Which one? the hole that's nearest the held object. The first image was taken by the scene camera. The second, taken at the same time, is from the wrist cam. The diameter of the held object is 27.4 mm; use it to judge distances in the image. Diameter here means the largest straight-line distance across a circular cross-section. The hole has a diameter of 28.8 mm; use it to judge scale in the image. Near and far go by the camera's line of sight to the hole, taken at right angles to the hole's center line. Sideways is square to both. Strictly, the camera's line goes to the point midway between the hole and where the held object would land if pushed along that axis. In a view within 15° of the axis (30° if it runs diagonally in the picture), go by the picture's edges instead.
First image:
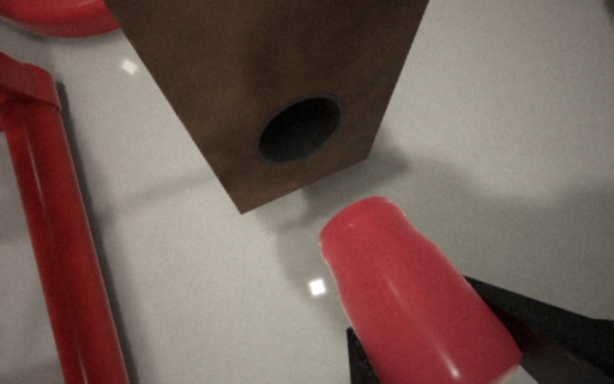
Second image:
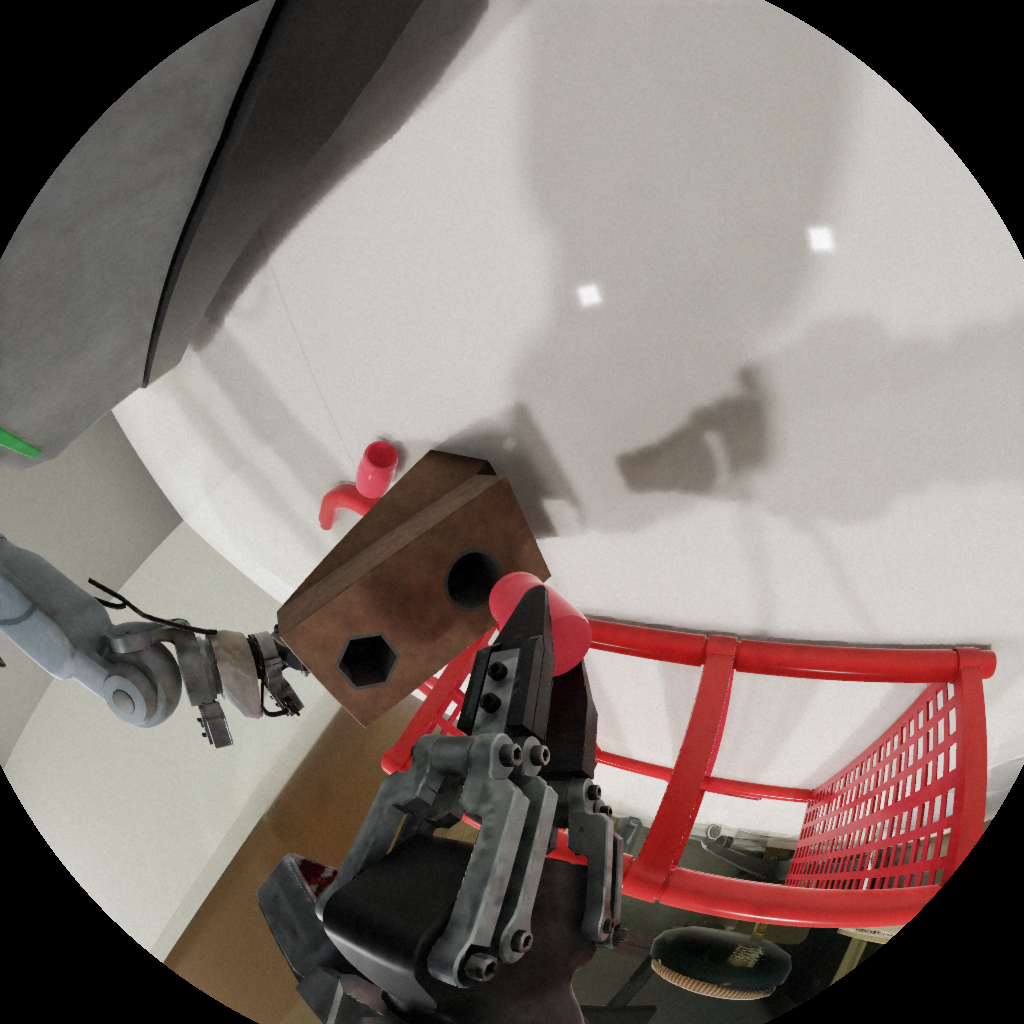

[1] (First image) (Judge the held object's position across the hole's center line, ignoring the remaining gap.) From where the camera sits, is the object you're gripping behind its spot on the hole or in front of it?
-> Behind

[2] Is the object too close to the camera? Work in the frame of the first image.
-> No.

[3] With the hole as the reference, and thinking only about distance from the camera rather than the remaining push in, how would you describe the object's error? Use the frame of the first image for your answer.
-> Further from the camera than the target

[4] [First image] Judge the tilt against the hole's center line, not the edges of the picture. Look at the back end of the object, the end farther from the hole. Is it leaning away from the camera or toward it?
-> Toward it
